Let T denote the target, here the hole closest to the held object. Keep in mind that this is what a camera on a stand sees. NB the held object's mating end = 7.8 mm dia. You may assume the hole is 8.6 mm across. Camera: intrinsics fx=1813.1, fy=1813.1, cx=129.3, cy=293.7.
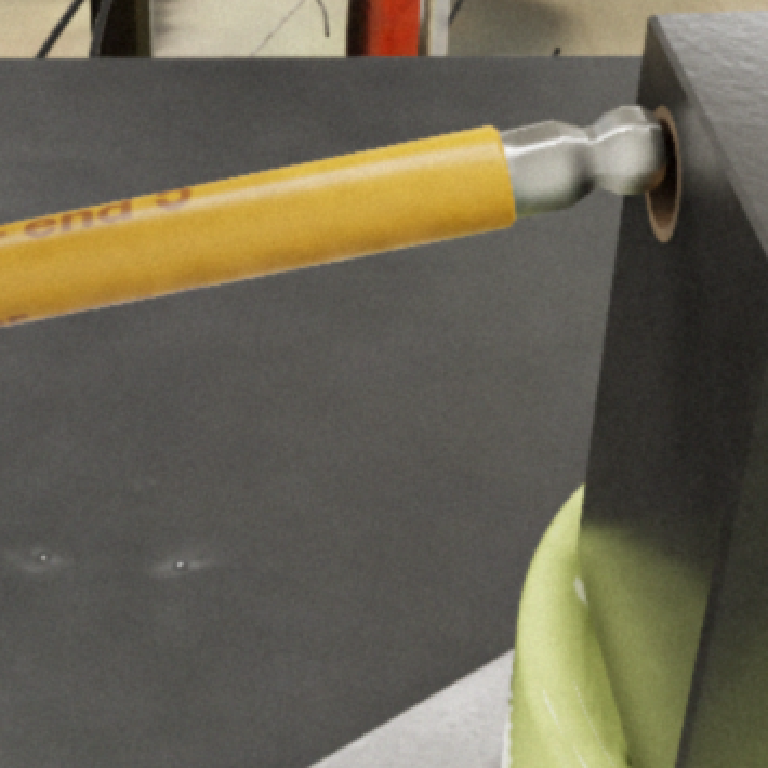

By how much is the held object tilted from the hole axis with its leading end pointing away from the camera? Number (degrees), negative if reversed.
-5
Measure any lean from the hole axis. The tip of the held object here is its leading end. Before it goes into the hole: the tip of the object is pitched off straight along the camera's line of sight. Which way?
Toward the lens
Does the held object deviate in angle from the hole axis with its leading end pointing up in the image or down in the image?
Up
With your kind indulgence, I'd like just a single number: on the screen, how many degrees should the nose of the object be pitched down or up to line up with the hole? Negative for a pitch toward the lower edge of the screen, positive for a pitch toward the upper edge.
-10°
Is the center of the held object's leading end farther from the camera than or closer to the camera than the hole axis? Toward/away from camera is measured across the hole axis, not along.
Closer
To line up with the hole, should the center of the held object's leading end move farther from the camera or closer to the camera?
Farther
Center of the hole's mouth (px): (662, 174)
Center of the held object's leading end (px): (660, 144)
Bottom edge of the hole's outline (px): (662, 230)
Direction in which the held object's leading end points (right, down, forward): [0.97, -0.19, -0.12]
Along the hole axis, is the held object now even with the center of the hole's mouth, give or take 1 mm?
Yes
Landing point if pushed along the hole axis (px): (672, 143)
